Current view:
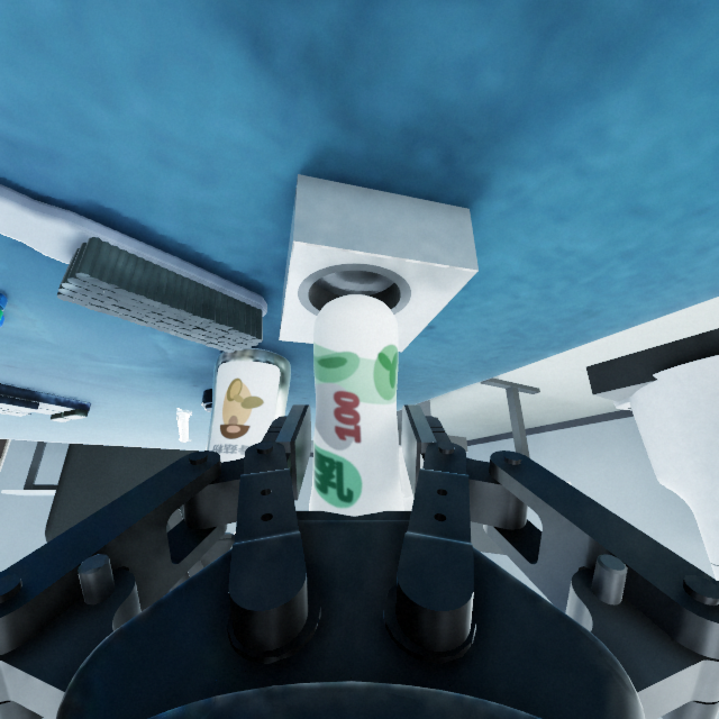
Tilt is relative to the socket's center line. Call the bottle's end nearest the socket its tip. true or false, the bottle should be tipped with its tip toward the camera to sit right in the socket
false
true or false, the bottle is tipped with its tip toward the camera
true
